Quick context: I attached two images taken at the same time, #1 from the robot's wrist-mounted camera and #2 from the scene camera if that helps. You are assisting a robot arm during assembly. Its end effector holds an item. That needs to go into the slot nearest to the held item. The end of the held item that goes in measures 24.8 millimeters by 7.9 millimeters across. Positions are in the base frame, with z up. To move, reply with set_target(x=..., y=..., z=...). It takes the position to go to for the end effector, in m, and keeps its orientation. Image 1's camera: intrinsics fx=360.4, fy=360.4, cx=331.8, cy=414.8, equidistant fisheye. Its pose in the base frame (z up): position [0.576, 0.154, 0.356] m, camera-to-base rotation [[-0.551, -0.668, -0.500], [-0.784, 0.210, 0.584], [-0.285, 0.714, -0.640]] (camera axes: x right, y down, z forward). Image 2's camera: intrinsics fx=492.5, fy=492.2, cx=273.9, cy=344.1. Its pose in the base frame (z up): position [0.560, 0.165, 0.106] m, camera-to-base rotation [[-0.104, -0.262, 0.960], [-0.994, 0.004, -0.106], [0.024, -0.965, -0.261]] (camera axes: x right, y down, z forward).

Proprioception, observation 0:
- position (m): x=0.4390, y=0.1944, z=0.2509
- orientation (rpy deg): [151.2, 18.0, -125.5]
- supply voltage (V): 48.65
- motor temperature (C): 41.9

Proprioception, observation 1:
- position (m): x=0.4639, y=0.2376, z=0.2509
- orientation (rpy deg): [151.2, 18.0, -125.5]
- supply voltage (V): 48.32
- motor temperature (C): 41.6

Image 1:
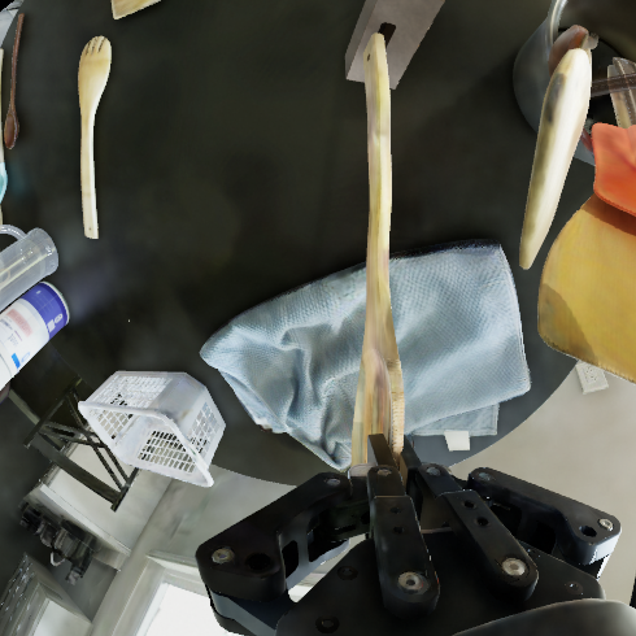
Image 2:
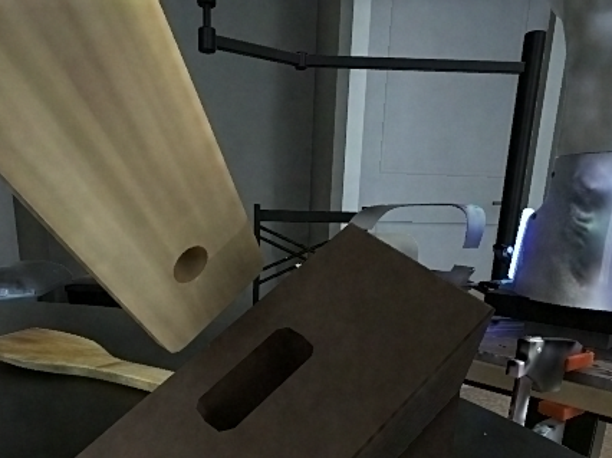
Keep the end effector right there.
set_target(x=0.4639, y=0.2376, z=0.2509)
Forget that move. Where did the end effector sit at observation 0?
x=0.4390, y=0.1944, z=0.2509
